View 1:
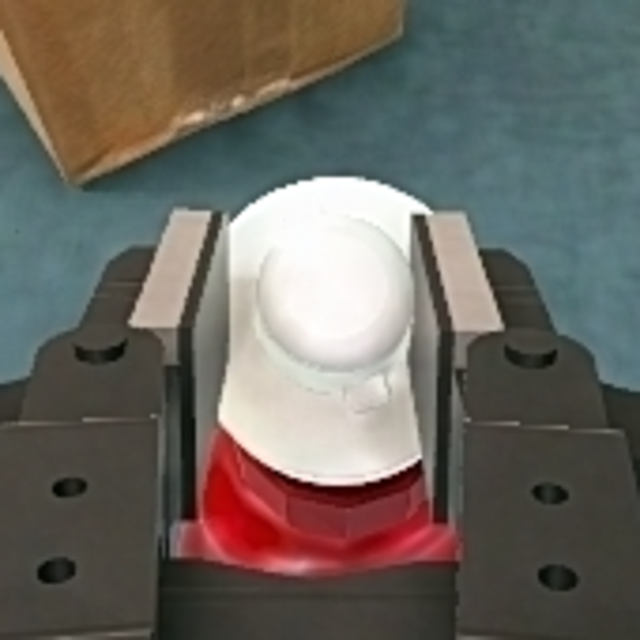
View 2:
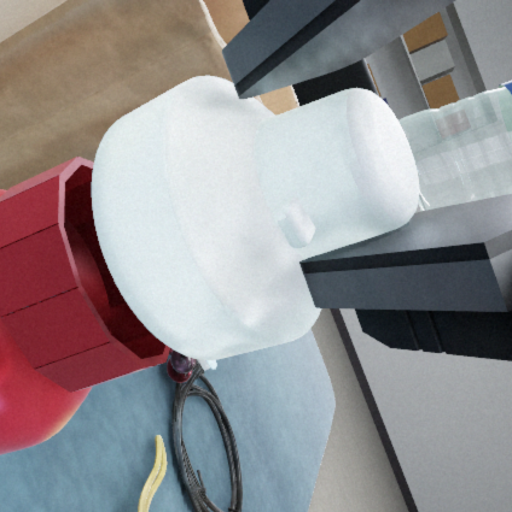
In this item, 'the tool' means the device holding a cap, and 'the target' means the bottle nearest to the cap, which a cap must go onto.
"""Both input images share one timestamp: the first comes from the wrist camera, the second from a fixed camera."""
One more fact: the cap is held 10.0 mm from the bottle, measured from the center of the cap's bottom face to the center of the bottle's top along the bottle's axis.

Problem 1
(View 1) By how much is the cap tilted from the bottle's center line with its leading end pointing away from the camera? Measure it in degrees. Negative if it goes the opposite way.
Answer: +16
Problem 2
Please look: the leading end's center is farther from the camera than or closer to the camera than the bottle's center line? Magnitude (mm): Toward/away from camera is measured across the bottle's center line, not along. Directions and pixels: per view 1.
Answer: farther, 4.0 mm
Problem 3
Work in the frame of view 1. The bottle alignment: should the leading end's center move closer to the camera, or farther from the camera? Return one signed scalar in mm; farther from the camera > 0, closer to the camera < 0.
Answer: -4.0
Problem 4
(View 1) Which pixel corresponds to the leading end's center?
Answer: (338, 338)
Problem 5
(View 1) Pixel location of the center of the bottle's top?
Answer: (341, 391)
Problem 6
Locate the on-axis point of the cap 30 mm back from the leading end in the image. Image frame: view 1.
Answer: (335, 296)
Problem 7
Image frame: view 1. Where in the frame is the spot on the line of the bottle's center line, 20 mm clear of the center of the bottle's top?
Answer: (340, 332)
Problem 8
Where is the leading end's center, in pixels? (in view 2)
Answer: (184, 233)
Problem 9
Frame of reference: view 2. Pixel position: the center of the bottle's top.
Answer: (123, 260)
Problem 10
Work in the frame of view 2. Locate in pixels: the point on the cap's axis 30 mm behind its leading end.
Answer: (353, 166)
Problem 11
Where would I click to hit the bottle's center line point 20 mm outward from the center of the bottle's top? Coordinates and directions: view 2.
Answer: (235, 215)
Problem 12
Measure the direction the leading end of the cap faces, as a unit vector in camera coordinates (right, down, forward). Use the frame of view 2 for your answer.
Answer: [-0.76, 0.28, 0.58]
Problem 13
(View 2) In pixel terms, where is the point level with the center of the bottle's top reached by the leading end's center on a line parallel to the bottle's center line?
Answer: (131, 254)
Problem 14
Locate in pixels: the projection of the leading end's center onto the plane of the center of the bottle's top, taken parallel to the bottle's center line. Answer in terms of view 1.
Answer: (339, 367)
